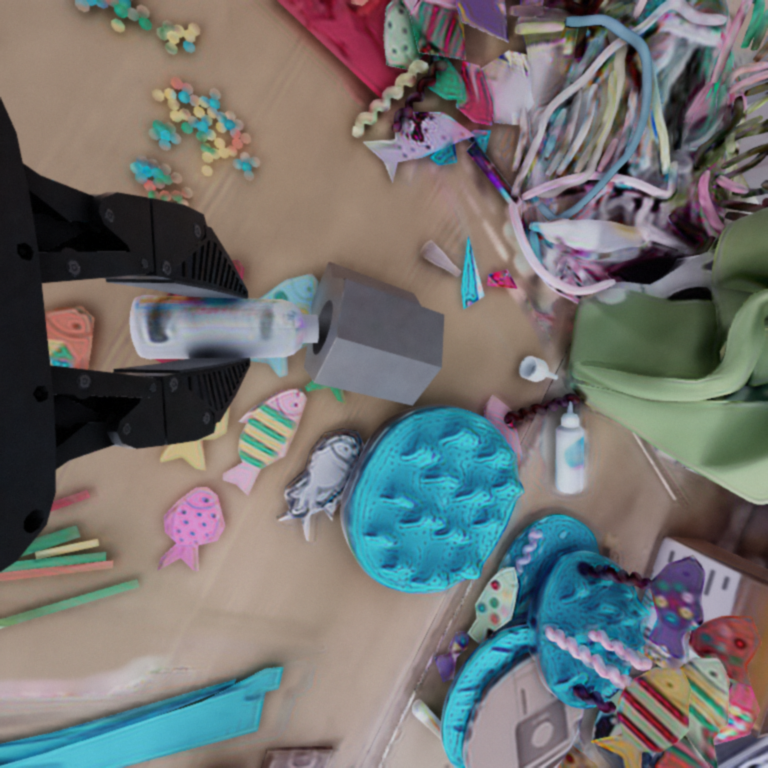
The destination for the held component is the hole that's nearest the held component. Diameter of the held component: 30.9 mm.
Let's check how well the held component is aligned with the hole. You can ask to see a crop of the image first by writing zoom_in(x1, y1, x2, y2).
zoom_in(100, 90, 440, 430)
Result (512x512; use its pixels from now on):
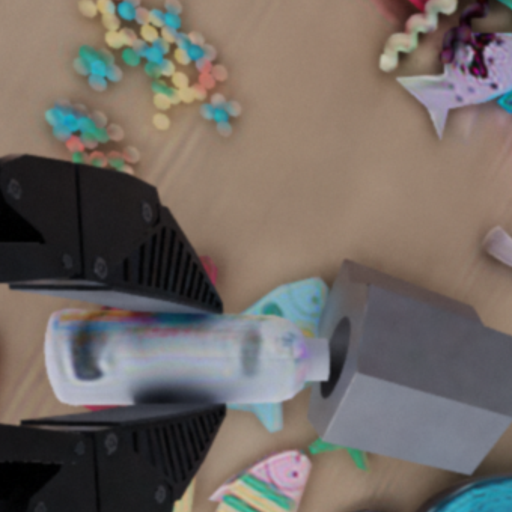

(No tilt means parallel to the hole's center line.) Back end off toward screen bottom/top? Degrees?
Toward screen bottom, 16°

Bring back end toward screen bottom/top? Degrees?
Toward screen top, 16°

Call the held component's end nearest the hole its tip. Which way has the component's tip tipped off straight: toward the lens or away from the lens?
Toward the lens, by 5°.

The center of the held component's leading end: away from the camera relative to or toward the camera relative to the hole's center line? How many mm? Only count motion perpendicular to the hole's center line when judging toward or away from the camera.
Can't tell exactly from this view: probably between 5 mm toward and 5 mm away. I'd look again from closer, or from another side.

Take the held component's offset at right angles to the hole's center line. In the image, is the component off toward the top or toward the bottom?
Bottom

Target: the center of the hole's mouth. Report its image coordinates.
(334, 357)

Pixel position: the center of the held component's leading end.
(326, 359)

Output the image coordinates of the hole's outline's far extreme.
(325, 354)

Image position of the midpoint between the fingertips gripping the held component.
(186, 358)

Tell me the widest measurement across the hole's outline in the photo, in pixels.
85

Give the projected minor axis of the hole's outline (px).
21

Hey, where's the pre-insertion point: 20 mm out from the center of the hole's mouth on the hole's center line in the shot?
(282, 342)

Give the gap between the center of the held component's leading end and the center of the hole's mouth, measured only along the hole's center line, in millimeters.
3

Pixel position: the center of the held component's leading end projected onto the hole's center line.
(326, 355)

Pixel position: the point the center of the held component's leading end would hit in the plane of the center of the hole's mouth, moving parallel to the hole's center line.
(335, 362)
